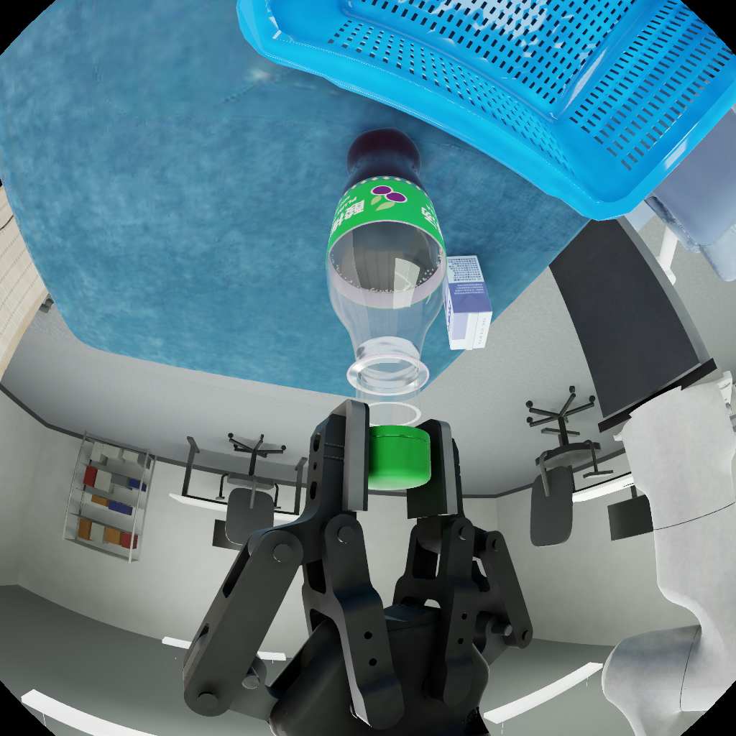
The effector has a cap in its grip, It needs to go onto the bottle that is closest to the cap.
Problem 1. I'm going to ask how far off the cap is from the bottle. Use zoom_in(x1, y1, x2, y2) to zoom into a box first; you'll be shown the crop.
zoom_in(330, 400, 450, 520)
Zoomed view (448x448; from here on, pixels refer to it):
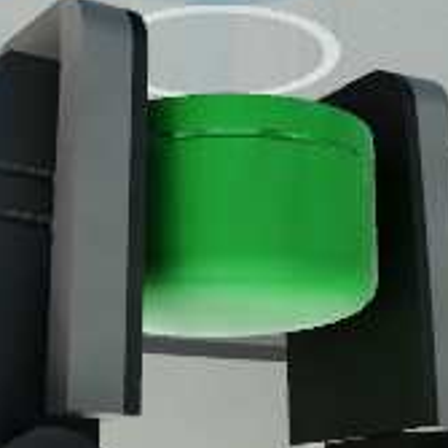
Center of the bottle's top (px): (217, 57)
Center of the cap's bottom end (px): (220, 146)
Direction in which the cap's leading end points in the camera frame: [0.01, -0.86, 0.51]
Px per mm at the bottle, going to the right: 9.9
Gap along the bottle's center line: 8.5 mm
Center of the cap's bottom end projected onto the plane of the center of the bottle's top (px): (220, 67)
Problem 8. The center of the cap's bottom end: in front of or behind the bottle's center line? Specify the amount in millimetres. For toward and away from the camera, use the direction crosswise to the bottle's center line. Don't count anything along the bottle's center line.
Behind, 2.8 mm
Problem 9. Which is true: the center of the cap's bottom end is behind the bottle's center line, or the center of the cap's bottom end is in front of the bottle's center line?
Behind
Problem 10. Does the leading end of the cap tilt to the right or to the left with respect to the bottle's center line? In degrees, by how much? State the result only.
Left, 1 degree
